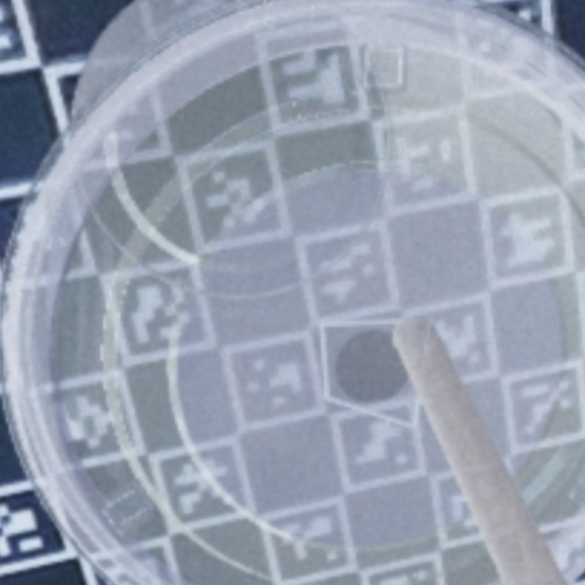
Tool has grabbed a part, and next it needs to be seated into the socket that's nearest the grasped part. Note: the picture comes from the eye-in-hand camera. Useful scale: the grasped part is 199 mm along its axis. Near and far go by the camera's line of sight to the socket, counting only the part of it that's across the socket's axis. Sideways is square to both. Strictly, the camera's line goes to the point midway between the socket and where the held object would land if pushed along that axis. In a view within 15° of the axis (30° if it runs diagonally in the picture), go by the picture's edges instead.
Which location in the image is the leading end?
(415,336)

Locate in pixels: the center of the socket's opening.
(384,369)

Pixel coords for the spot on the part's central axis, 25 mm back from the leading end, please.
(451,411)

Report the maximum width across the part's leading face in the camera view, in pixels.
45

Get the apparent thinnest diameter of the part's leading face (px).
43

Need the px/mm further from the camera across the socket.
6.6

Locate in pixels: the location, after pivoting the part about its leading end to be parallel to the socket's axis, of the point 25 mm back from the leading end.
(461,407)

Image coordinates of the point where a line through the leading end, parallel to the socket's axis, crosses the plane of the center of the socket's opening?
(391,299)

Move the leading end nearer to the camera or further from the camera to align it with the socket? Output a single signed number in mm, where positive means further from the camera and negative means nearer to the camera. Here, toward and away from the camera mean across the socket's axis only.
8

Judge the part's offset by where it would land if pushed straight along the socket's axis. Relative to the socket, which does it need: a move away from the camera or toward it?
away

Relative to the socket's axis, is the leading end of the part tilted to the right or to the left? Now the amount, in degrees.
3 degrees right
